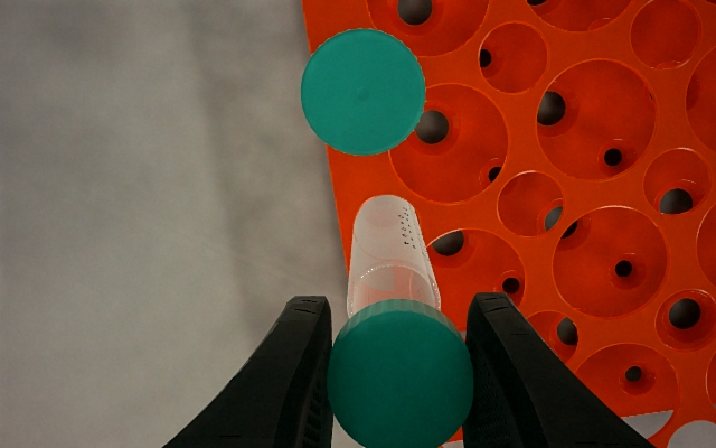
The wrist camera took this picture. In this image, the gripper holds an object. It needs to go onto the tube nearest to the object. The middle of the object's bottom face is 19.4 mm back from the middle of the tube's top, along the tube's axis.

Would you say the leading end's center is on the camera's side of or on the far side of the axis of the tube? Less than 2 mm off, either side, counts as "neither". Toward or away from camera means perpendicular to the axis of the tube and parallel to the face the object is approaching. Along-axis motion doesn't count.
Far side
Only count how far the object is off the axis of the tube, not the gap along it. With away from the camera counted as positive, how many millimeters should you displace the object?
-3.7 mm
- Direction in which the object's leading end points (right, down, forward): [0.03, -0.06, 1.00]
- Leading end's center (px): (399, 367)
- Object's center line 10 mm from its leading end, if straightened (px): (402, 394)
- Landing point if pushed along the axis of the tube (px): (394, 325)
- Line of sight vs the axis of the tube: 18 degrees
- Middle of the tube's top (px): (393, 305)
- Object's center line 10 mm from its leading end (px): (400, 384)
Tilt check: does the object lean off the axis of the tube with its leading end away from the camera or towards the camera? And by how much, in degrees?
Away, 9 degrees
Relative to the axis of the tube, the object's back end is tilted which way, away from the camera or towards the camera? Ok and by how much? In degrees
Towards, 9 degrees
